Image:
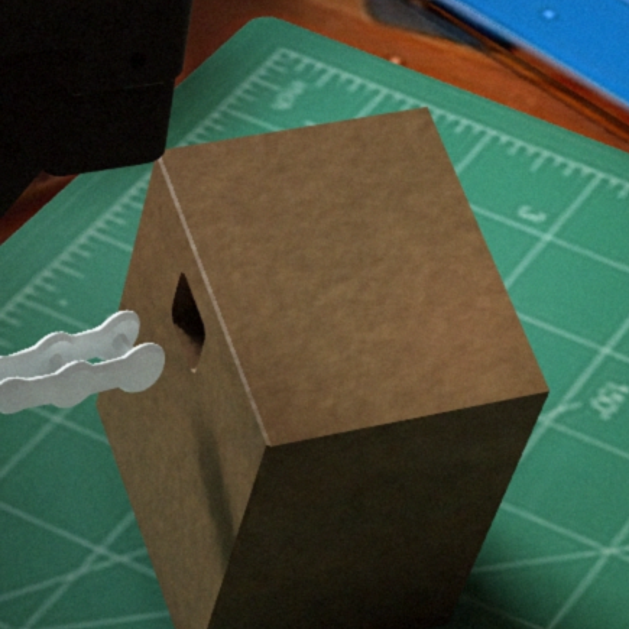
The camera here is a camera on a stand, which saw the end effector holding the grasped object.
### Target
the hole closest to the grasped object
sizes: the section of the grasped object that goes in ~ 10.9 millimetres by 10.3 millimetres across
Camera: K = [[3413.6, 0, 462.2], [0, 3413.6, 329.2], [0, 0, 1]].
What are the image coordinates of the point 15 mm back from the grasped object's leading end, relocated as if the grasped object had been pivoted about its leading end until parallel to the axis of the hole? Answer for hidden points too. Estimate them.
(61, 364)
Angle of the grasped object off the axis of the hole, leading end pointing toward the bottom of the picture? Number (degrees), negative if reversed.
-2
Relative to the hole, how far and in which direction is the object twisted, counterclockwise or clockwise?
It's twisted 11° counterclockwise.
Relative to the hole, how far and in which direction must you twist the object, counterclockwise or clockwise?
Twist it 11° clockwise.
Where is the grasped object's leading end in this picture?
(150, 347)
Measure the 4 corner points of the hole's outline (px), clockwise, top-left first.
(182, 267), (206, 332), (193, 379), (169, 314)
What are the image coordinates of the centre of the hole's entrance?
(187, 323)
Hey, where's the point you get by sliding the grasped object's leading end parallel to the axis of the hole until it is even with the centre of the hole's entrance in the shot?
(180, 341)
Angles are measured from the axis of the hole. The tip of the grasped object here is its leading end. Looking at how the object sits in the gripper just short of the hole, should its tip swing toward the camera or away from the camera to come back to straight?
Its tip should swing 14° toward the camera.
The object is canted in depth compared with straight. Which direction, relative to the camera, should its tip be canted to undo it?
Toward the camera
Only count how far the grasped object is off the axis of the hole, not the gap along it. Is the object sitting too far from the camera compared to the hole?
Yes
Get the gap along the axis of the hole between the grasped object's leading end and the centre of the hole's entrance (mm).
5
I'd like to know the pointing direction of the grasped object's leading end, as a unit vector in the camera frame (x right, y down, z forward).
[0.79, -0.19, 0.58]
